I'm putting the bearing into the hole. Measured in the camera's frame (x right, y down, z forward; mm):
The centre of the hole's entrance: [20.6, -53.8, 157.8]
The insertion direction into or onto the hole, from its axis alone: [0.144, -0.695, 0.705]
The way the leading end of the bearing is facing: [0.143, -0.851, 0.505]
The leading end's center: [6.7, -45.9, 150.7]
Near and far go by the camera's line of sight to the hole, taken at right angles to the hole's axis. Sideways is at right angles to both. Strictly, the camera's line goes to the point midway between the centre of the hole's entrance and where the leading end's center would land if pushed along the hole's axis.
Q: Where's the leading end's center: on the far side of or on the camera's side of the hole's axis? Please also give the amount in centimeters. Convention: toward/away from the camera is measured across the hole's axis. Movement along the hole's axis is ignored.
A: far side, 0.19 cm

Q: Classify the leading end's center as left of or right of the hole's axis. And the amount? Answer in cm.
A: left, 1.21 cm

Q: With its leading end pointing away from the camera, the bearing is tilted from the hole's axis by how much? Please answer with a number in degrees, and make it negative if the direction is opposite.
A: -15
